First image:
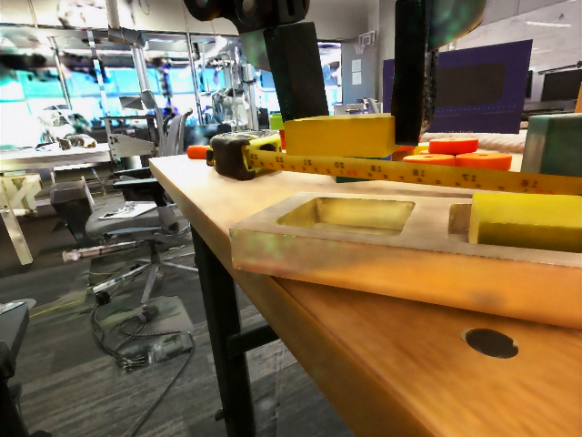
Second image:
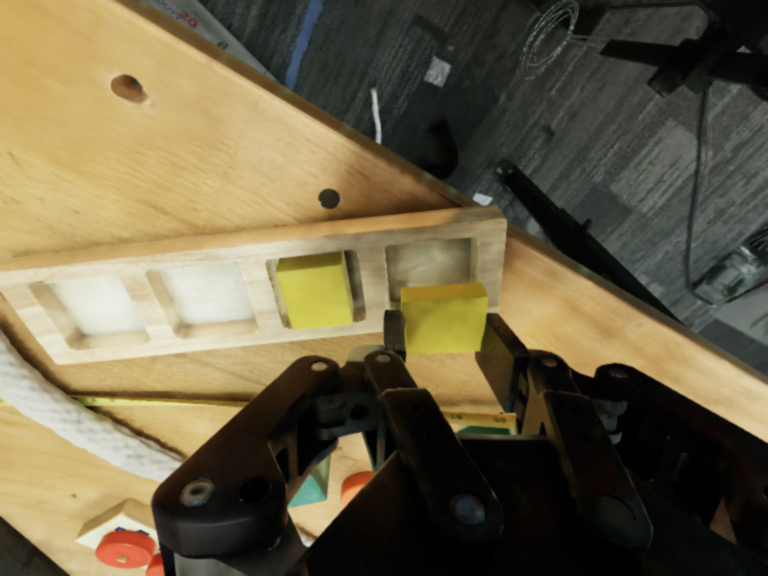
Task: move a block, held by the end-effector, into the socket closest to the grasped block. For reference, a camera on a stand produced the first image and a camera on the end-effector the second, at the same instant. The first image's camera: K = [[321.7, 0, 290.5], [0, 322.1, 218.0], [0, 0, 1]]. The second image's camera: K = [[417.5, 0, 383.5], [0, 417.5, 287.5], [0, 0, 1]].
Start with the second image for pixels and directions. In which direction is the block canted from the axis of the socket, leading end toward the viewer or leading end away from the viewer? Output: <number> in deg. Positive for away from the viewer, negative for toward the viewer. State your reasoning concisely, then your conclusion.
Leading end at [440, 312]
10 mm back along its center line: [443, 327]
If it were straight, that would be at [444, 327]
The difference has a component of 0.8 px toward the viewer
At about 1.99 px/mm, that's 0.8 / 1.99 = 0.4 mm
Its back end leans asin(0.4 / 10) = 2° that way, so its leading end points away from the viewer
So: 2

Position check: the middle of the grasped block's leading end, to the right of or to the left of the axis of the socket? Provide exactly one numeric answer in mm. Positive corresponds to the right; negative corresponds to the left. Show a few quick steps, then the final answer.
Leading end at [440, 312], socket at [431, 279]
Gap along the axis ≈ 20.6 mm
Pushed straight in, it lands at [433, 283]
Its miss has a component of 0.1 px to the right
Scale that way ≈ 2.28 px/mm
Offset = 0.1 / 2.28 = 0.0 mm
So: 0.0

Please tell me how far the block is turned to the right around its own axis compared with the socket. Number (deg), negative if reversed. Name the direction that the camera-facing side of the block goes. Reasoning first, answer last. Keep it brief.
Across its leading end, its midline runs from [400, 314] to [480, 309]
Matched to the socket, that would run from [400, 315] to [480, 308]
So it's rolled about 1° to the right
So: 1

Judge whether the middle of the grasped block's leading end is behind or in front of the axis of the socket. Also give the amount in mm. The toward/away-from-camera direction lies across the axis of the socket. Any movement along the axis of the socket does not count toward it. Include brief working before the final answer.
The second image: leading end at [440, 312], socket at [431, 279]
The first image: leading end at [347, 150], socket at [348, 212]
Let g be the gap along the axis, d the offset away from the second image's camera, and s the offset to the right in the second image
s ≈ 0.1 mm
In the second image it looks 13.5 mm out along the axis: 0.56 g + 0.83 d = 13.5
In the first image it looks 20.4 mm out along the axis: 0.96 g + 0.28 d + 0.03 s = 20.4
Solving: g = 20.5 mm, d = 2.4 mm
So: Behind, 2.4 mm

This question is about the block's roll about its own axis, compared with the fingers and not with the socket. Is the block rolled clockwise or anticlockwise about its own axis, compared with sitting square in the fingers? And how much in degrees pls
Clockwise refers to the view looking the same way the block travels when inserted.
Anticlockwise, 7°

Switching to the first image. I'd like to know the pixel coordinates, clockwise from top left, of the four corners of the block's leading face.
[285, 155], [318, 144], [405, 144], [389, 157]

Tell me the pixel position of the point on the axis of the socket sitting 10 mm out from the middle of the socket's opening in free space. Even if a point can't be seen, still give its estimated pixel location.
[347, 183]

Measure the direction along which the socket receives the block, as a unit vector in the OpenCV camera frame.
[0.07, 0.95, 0.29]

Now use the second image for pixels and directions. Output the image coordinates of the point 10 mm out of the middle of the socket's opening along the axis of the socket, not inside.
[435, 292]

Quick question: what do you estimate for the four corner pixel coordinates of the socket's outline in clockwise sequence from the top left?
[383, 245], [478, 236], [474, 309], [390, 318]

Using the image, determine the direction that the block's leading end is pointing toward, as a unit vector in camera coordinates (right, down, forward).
[-0.02, -0.53, 0.85]

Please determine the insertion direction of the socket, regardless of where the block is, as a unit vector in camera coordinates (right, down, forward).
[-0.05, -0.56, 0.83]

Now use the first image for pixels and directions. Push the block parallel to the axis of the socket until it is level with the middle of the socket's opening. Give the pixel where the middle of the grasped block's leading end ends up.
[348, 210]

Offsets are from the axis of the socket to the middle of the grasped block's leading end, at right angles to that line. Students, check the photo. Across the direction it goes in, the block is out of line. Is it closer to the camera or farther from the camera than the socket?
Farther

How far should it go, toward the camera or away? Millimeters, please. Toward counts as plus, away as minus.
+2.4 mm
